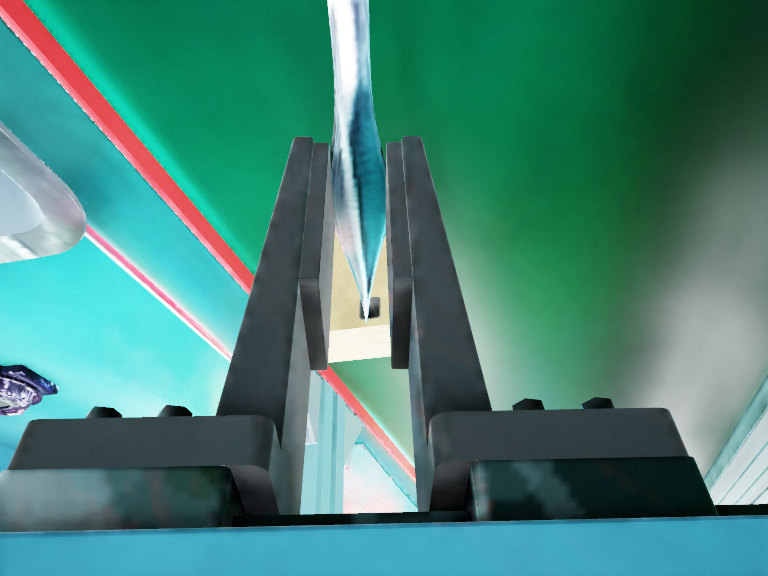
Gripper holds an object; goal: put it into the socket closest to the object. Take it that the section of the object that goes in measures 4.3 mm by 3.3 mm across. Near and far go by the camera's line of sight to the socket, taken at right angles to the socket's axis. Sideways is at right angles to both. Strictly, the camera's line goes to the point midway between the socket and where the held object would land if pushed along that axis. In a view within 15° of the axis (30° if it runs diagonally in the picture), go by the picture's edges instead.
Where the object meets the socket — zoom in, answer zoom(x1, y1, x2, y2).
zoom(310, 280, 440, 410)
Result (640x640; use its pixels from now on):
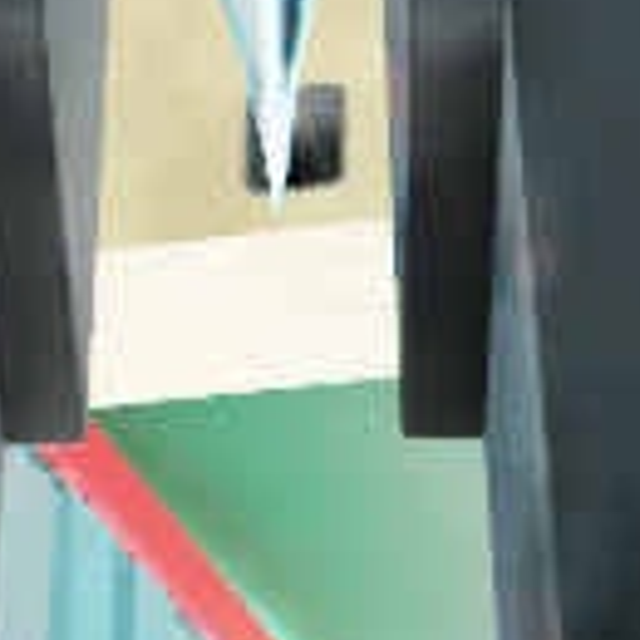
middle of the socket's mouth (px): [294, 138]
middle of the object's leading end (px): [275, 191]
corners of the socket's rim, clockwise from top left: [249, 97], [341, 85], [341, 181], [247, 192]
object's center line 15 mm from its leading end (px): [268, 54]
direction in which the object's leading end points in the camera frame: [0.00, 0.55, 0.83]
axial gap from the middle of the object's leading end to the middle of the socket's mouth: 7.8 mm
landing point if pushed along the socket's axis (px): [306, 251]
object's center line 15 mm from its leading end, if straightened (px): [210, 61]

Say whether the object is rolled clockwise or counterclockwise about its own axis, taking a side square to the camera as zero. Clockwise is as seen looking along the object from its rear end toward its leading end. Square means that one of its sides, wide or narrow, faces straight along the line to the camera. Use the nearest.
counterclockwise

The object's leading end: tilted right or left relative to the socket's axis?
left

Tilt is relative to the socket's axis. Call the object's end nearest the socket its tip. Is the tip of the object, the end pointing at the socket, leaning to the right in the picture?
No

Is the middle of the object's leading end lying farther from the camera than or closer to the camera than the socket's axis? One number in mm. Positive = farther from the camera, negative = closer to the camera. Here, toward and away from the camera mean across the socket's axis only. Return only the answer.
-7.9

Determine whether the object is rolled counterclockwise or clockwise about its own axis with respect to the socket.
counterclockwise

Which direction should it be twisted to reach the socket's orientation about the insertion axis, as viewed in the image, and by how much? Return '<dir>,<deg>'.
clockwise,11
